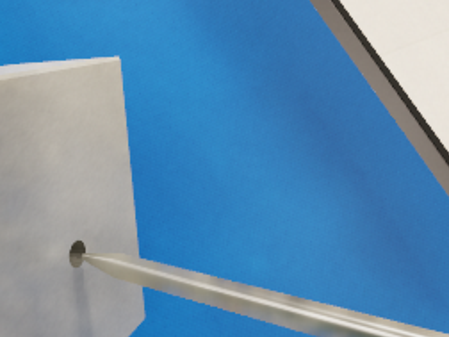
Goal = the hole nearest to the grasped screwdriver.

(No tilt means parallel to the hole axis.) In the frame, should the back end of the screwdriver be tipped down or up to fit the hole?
up

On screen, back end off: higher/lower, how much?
Lower, 5°

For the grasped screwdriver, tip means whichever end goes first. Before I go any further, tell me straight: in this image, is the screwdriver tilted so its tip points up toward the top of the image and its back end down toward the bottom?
Yes

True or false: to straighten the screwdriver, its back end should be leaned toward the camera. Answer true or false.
false

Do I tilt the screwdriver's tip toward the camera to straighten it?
Yes.

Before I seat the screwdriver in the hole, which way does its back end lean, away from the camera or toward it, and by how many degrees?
Toward the camera, by 9 degrees.
